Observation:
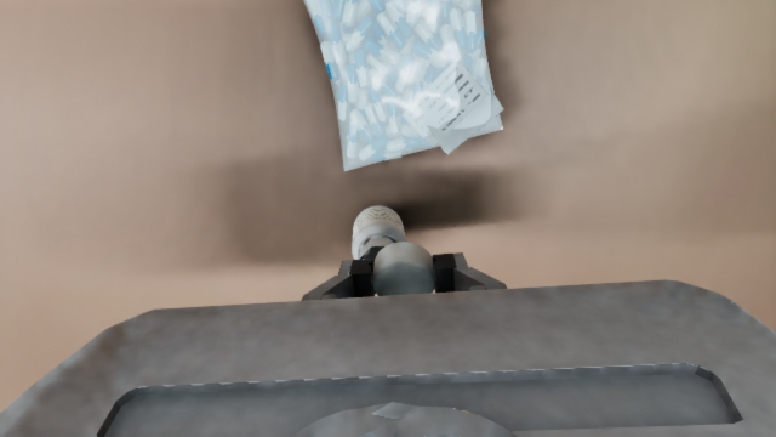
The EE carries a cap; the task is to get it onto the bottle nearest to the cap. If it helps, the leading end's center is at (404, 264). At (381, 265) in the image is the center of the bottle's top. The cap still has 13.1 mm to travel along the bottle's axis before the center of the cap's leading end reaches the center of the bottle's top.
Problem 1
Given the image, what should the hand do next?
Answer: Tilt the cap's back end 7.7° right and 13.6° closer to the camera, pivoting on its leading end. Move the cap 12 mm left and 6 mm farther from the camera. Then guide it straight on.

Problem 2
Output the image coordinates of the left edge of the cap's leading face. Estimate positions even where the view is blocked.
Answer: (374, 266)

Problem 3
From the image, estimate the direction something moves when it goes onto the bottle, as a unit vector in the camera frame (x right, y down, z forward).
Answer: [-0.06, -0.36, 0.93]

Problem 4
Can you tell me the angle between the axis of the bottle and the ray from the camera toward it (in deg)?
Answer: 28.7

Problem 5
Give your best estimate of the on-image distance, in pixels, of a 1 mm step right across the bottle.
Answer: 1.9

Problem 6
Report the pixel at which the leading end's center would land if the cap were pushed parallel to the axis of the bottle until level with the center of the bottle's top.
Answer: (401, 252)

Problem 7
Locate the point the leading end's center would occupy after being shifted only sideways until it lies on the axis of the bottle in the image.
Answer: (382, 277)

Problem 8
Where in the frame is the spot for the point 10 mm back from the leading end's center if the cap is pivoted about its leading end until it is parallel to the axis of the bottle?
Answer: (406, 274)

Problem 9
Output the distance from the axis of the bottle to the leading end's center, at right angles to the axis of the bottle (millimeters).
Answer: 13
